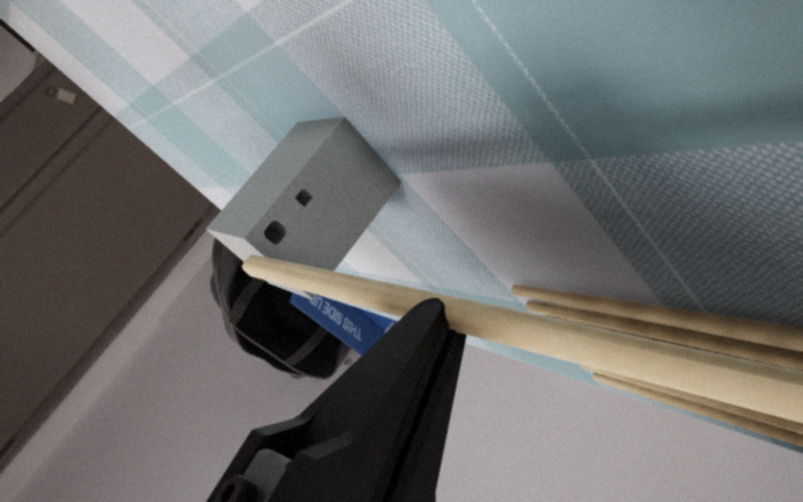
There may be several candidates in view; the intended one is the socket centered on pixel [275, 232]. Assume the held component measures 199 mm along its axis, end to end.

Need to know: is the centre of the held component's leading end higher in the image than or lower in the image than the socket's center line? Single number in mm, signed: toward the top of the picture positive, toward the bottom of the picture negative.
-11.7
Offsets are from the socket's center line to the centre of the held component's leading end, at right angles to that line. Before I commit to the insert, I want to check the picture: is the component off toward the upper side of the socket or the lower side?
It's off toward the lower side in the picture.
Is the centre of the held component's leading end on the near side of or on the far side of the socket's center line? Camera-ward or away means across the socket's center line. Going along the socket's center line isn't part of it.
Near side
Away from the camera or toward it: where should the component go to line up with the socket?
Away from it
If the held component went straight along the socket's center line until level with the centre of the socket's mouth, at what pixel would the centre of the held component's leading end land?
[238, 260]
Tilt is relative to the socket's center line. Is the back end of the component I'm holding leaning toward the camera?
Yes.
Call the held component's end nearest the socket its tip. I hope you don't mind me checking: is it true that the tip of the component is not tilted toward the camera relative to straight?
Yes
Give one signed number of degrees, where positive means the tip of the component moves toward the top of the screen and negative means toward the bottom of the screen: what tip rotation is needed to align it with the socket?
2
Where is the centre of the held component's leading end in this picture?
[252, 265]
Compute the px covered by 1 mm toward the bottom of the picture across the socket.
3.1
